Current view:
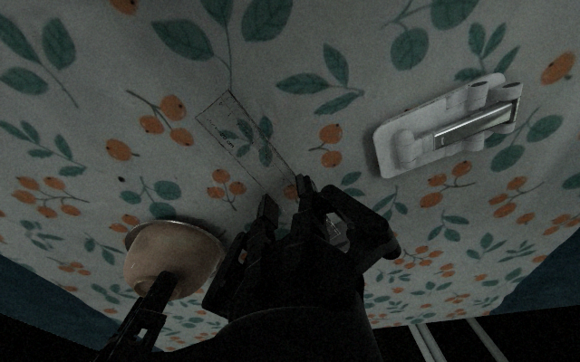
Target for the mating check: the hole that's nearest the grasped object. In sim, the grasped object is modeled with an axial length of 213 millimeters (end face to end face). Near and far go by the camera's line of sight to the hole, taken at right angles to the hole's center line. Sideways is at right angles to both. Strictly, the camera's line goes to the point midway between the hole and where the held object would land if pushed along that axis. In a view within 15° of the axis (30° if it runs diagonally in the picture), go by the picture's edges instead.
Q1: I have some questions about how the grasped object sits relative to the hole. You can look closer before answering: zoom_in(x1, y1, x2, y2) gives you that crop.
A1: zoom_in(270, 180, 370, 280)
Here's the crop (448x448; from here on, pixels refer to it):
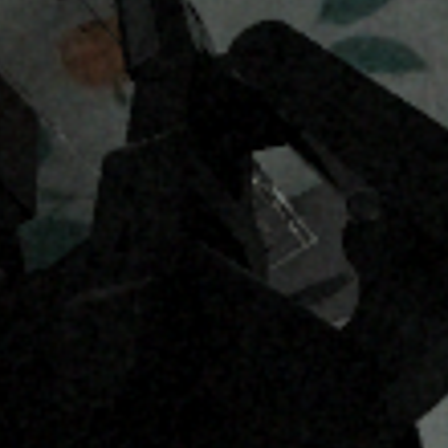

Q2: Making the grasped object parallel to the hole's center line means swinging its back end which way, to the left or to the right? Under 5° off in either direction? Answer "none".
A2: none
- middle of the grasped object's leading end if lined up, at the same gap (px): (291, 300)
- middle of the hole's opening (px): (293, 303)
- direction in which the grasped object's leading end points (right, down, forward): [0.56, 0.68, 0.47]
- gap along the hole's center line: 0.0013 m

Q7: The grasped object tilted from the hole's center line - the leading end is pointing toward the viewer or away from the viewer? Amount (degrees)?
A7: 1° away

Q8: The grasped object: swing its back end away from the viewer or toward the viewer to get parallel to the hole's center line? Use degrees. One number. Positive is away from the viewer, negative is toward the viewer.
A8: 1

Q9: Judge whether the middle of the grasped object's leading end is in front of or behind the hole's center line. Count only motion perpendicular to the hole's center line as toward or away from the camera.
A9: behind
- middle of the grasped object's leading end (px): (267, 272)
